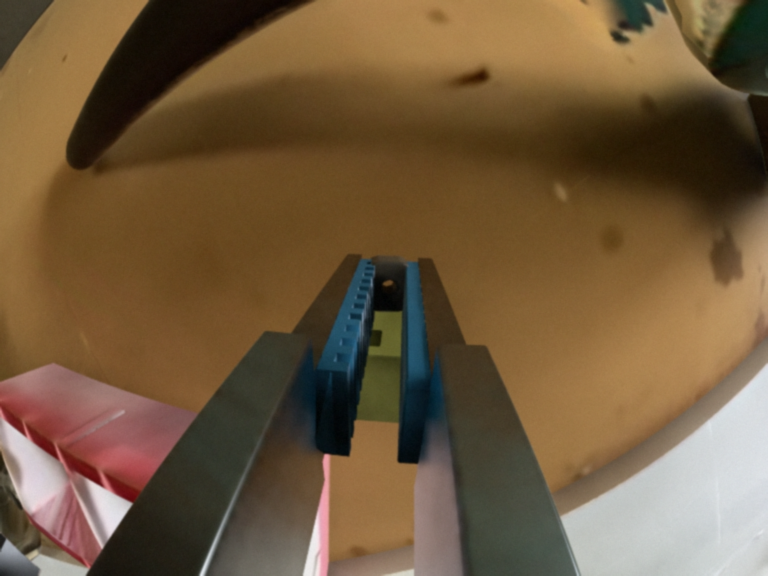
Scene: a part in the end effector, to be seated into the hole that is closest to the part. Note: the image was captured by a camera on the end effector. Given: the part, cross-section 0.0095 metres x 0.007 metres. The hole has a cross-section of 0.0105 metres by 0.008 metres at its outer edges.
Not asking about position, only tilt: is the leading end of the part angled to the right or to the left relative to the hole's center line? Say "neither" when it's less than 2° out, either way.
neither
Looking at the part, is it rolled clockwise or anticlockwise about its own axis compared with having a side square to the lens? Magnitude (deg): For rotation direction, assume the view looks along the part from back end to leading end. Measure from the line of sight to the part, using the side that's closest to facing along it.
anticlockwise, 6.1°
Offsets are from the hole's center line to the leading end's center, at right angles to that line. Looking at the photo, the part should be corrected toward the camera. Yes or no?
No
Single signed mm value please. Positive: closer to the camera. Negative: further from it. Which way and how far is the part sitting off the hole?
6
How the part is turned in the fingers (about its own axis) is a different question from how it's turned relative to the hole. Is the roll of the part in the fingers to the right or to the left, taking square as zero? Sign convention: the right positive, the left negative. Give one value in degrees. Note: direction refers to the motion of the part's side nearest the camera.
+7.7
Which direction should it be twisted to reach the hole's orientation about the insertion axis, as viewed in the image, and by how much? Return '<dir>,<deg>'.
clockwise,8.4
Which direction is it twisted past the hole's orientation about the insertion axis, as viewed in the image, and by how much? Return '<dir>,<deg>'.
counterclockwise,8.4
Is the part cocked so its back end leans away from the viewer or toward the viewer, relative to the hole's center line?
away
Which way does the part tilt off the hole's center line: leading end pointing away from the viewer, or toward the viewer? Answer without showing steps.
toward
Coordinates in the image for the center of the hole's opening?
(363, 337)
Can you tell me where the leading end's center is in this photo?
(386, 306)
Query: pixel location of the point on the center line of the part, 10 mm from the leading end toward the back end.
(388, 268)
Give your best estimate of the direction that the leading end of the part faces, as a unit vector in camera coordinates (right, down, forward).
[-0.04, 0.94, 0.33]
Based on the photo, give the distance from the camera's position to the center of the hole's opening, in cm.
9.9 cm
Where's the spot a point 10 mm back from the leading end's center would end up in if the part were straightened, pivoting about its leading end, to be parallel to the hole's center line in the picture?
(388, 270)
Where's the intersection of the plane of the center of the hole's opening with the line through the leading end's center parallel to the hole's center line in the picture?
(385, 350)
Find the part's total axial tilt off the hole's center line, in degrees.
8.9°
